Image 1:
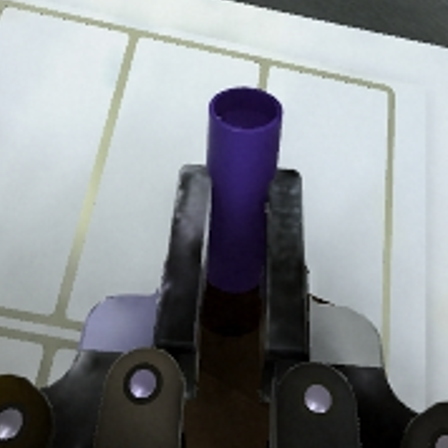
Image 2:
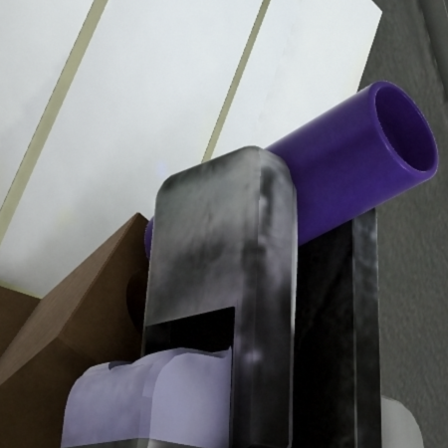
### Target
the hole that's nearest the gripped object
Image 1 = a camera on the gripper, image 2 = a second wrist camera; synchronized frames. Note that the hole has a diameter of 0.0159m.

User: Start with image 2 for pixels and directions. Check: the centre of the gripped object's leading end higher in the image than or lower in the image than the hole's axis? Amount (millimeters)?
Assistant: Higher, 5.8 mm
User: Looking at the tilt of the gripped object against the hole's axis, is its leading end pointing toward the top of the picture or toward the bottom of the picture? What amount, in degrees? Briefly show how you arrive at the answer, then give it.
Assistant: Leading end at (180, 253)
30 mm back along its center line: (324, 173)
If it were straight, that would be at (310, 145)
The difference has a component of 30.4 px toward the bottom of the picture
At about 7.24 px/mm, that's 30.4 / 7.24 = 4.2 mm
Its rear end leans asin(4.2 / 30) = 8° that way, so its leading end points toward the top of the picture
Answer: Up, 8 deg
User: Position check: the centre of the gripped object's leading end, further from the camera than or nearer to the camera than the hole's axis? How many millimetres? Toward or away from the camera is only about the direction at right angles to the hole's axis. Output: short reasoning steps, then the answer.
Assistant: Image 2: leading end at (180, 253), hole at (169, 311)
Image 1: leading end at (234, 265), hole at (231, 306)
Let g be the gap along the axis, d the offset away from image 2's camera, and s the offset downward in image 2
s ≈ -5.8 mm
In image 2 it looks 6.6 mm out along the axis: 0.74 g + 0.67 d + 0.02 s = 6.6
In image 1 it looks 0.7 mm across the axis (right is positive): 0.77 d + 0.64 s = 0.7
Solving: g = 3.9 mm, d = 5.7 mm
Answer: Further, 5.7 mm
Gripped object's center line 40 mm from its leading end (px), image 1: (244, 124)
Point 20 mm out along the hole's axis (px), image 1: (230, 231)
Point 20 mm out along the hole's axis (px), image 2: (254, 244)
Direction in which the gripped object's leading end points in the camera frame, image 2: [-0.71, 0.45, 0.54]
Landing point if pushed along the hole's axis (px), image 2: (165, 265)
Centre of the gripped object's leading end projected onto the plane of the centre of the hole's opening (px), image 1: (234, 279)
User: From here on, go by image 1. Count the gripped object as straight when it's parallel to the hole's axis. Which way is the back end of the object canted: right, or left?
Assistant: It's canted right.
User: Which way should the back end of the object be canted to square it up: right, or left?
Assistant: It should be canted left.
